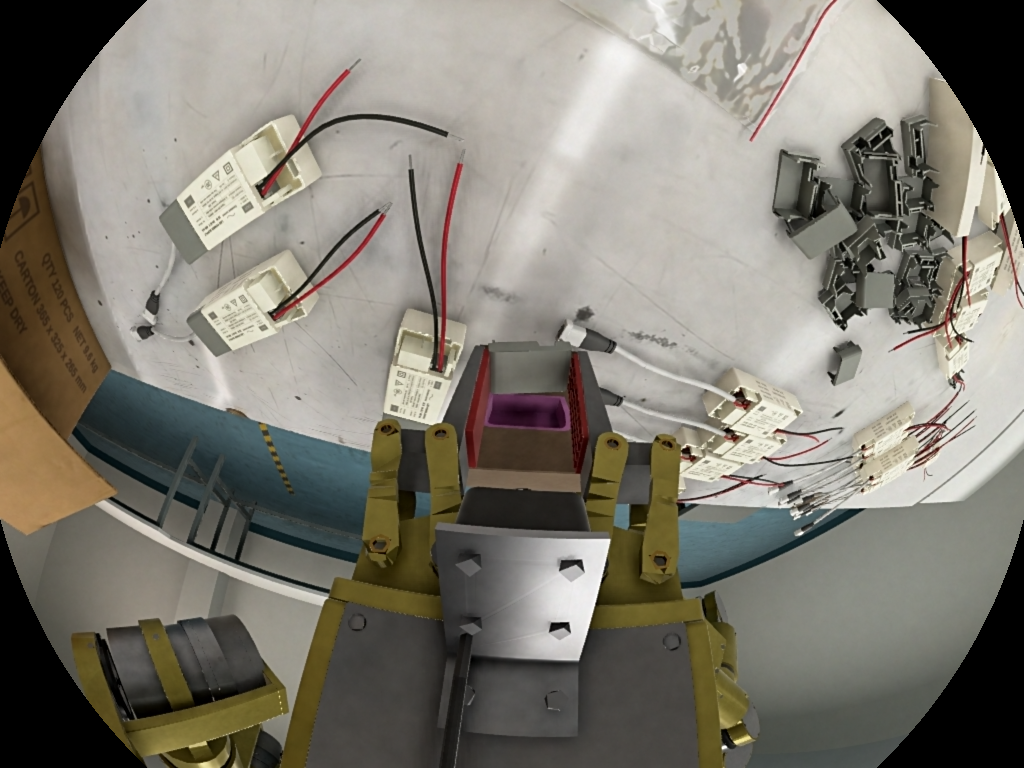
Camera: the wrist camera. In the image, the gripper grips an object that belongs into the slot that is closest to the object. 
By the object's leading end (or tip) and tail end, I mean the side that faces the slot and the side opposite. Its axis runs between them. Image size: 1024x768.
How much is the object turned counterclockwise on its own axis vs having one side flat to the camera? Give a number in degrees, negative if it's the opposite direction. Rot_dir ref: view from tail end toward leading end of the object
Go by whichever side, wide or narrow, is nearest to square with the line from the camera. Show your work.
Across its leading end, its midline runs from (488, 384) to (565, 381)
Square to the camera, that would run from (489, 381) to (565, 385)
So it's rolled about 8° counterclockwise
=> +8
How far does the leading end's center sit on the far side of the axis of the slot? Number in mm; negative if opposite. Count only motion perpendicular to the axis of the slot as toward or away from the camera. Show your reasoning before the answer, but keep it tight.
Leading end at (527, 383), slot at (526, 410)
Gap along the axis ≈ 23.1 mm
Pushed straight in, it lands at (523, 410)
Its miss has a component of 0.1 px away from the camera
Scale that way ≈ 1.38 px/mm
Offset = 0.1 / 1.38 = 0.1 mm
=> +0.1
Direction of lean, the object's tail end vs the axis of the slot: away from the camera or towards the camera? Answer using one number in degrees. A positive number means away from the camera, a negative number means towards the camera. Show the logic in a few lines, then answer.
Leading end at (527, 383)
20 mm back along its center line: (529, 350)
If it were straight, that would be at (531, 355)
The difference has a component of 5.5 px away from the camera
At about 1.4 px/mm, that's 5.5 / 1.4 = 3.9 mm
Its tail end leans asin(3.9 / 20) = 11° that way, so its leading end points towards the camera
=> +11
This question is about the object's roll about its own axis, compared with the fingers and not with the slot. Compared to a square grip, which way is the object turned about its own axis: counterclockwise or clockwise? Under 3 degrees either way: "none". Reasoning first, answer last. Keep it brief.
Across its leading end, its midline runs from (488, 384) to (565, 381)
Square in the fingers, that would run from (489, 381) to (565, 385)
So it's rolled about 8° counterclockwise
=> Counterclockwise
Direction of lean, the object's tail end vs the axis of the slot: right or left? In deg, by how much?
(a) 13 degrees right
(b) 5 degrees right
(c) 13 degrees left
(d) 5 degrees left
d
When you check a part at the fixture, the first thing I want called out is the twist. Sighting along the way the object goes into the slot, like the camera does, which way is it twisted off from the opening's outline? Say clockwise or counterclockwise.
counterclockwise
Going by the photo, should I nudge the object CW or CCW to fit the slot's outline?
Nudge it 5° CW.
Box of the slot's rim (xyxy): [486, 394, 565, 428]
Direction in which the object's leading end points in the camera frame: [-0.02, 0.81, 0.59]
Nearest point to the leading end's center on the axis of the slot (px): (531, 383)
